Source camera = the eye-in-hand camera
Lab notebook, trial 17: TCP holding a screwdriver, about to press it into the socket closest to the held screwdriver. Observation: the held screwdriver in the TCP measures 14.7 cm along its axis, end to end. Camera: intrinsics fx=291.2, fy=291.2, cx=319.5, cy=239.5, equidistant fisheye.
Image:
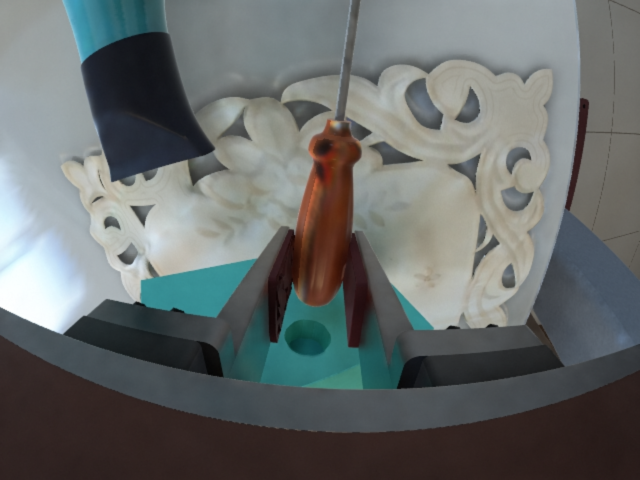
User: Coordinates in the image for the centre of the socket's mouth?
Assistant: (307, 336)

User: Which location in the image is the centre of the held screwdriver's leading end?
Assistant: (314, 298)

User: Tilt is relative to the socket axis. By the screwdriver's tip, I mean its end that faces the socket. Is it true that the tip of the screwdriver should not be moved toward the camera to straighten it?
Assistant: Yes

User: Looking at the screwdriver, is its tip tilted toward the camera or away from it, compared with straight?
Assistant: toward

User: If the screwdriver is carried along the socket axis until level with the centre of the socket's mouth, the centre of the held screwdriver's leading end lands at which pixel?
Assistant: (308, 336)

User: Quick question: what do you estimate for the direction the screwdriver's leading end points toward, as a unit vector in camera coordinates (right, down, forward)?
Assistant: [-0.12, 0.86, 0.50]

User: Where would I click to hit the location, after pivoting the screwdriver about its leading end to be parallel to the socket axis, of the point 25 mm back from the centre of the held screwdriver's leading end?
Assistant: (322, 249)

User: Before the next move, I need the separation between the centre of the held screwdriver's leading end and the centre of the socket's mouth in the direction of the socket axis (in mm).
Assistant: 25.8

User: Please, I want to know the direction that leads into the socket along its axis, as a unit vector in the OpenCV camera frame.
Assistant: [-0.13, 0.83, 0.55]

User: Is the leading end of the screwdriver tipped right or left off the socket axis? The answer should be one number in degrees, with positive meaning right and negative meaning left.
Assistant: 1

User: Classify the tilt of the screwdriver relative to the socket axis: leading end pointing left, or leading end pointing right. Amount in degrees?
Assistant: 1° right
